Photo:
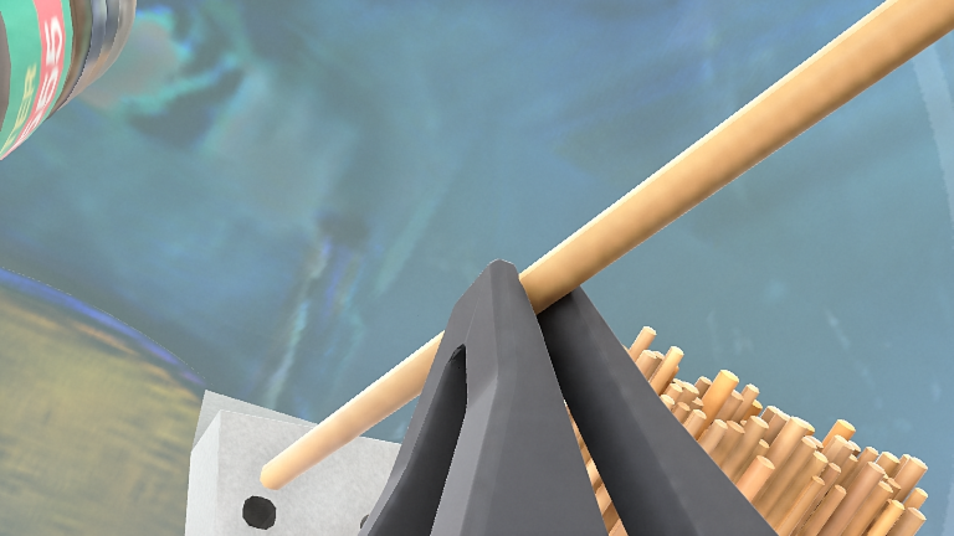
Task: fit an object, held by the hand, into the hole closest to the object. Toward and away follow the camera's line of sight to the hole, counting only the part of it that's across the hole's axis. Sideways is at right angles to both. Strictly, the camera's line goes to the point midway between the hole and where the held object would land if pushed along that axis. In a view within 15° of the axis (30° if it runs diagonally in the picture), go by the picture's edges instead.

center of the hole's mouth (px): (259,512)
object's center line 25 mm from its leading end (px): (303,455)
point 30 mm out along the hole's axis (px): (303,459)
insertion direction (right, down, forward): [-0.51, 0.61, 0.61]
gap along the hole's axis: 16.5 mm
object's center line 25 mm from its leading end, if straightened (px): (311,429)
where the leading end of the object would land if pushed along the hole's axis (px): (249,505)
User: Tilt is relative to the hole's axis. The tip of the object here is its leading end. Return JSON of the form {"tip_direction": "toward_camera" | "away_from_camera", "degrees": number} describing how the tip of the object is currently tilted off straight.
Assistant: {"tip_direction": "away_from_camera", "degrees": 16}
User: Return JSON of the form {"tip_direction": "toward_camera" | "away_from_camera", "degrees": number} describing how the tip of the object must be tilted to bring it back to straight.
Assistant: {"tip_direction": "toward_camera", "degrees": 16}
